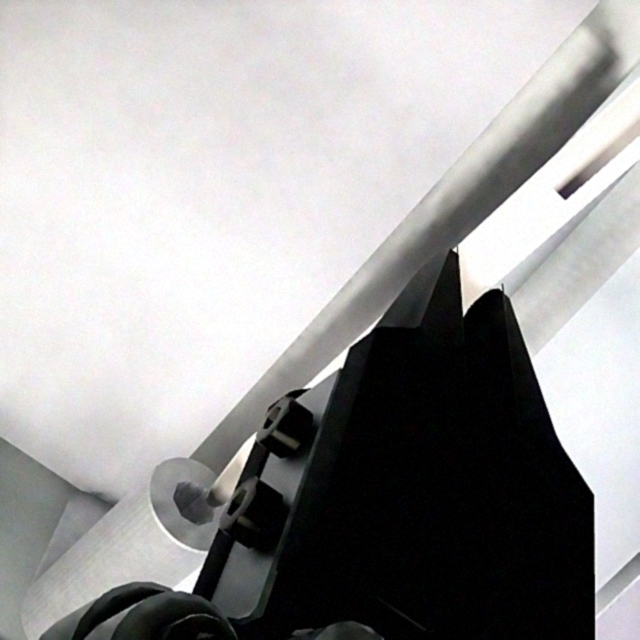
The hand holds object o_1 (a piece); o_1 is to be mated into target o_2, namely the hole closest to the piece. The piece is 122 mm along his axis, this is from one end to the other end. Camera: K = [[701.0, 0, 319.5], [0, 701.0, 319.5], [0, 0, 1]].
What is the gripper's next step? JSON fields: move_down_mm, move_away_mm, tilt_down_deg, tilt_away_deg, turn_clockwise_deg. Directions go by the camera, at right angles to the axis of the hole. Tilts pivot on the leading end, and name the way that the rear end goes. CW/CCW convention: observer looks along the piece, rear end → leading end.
{"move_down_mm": -2.0, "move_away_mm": -2.2, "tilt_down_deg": 1, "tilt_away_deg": 0, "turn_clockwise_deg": 0}
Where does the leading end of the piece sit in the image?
(212, 501)
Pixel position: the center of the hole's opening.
(194, 502)
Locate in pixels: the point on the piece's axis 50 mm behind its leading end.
(393, 338)
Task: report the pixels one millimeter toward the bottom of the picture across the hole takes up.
5.4
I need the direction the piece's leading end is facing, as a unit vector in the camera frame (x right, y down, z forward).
[-0.64, 0.63, 0.44]
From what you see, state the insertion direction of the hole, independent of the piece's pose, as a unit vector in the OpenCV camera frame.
[-0.65, 0.62, 0.44]
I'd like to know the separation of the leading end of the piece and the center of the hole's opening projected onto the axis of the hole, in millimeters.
1 mm
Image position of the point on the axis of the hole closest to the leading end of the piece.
(199, 498)
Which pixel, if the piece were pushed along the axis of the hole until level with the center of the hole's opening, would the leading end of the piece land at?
(207, 505)
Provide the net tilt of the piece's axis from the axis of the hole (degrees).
0.9°
